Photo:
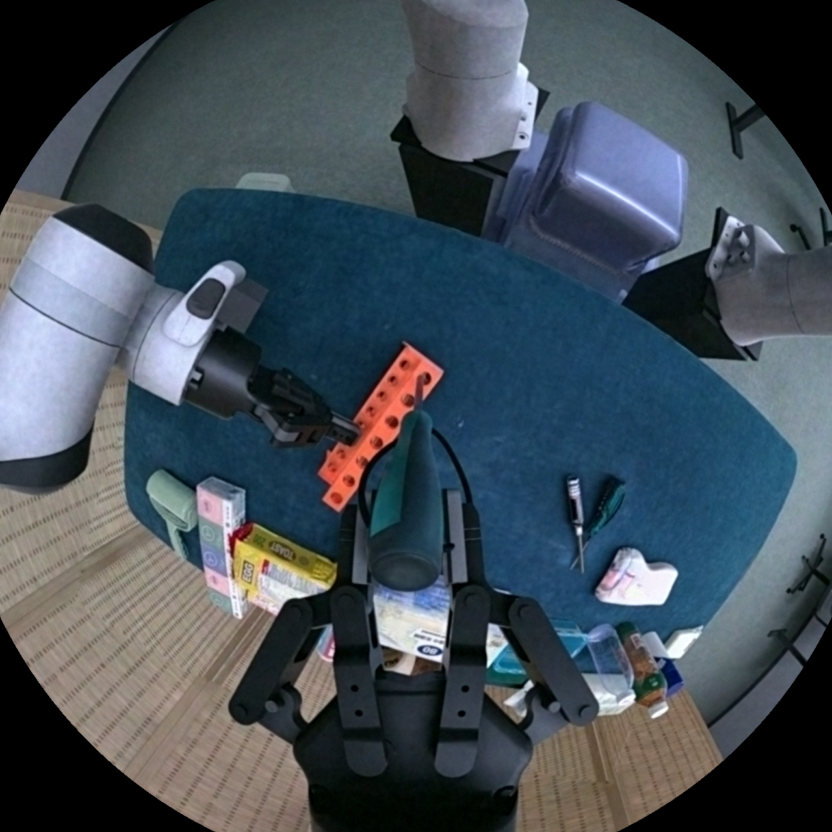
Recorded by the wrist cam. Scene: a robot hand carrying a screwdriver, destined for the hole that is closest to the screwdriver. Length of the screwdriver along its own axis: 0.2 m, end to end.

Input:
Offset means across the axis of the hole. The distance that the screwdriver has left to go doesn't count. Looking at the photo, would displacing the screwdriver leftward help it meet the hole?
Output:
No
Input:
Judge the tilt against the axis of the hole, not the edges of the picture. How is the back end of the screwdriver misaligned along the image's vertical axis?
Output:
Tilted down
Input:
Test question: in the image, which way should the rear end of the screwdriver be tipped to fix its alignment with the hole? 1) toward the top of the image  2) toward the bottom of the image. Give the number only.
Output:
1
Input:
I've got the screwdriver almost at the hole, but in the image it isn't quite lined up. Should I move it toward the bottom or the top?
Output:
bottom
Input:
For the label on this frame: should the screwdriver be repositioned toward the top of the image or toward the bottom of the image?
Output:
Bottom
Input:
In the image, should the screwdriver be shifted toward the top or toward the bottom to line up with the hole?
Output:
Toward the bottom
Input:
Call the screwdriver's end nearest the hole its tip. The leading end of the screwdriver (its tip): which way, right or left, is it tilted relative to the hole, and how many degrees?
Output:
Left, 3.7°
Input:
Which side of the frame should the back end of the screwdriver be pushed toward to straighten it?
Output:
Left
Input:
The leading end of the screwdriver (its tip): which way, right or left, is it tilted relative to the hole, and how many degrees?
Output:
Left, 3.7°
